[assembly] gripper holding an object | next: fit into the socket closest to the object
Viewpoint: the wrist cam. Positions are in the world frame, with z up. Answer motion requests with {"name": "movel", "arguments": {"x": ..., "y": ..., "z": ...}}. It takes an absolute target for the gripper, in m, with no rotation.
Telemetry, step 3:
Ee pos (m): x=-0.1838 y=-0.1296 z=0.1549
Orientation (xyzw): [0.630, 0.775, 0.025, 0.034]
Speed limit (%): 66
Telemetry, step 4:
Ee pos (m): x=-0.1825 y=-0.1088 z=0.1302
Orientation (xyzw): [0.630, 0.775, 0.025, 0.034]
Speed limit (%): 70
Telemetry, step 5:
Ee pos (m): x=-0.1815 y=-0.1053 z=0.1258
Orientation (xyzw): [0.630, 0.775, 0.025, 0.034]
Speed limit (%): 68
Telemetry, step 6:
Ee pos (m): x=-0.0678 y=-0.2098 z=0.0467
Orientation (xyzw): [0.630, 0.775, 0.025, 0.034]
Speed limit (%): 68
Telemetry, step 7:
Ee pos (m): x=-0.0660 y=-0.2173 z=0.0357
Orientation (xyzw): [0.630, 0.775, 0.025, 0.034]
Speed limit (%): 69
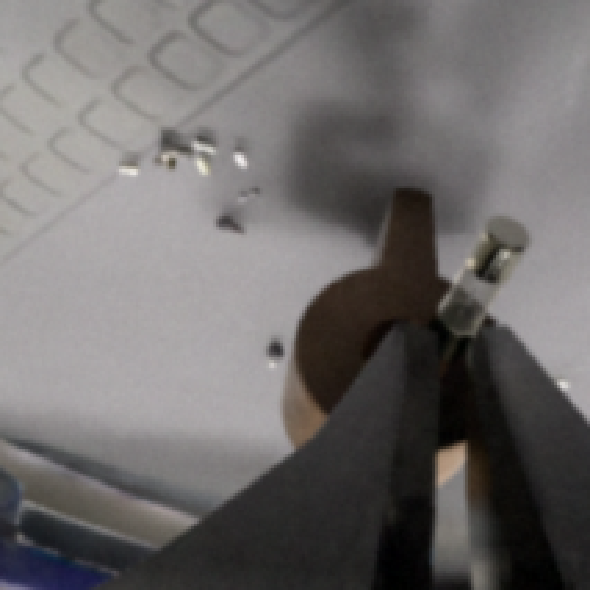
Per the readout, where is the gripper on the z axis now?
0.0357 m
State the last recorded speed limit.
69%
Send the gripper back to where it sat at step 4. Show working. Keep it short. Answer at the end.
Now at x=-0.0660 y=-0.2173 z=0.0357
Move by x=-0.1165 y=0.1085 z=0.0945
x: -0.0660 - 0.1165 = -0.1825
y: -0.2173 + 0.1085 = -0.1088
z: 0.0357 + 0.0945 = 0.1302
Answer: {"name": "movel", "arguments": {"x": -0.1825, "y": -0.1088, "z": 0.1302}}
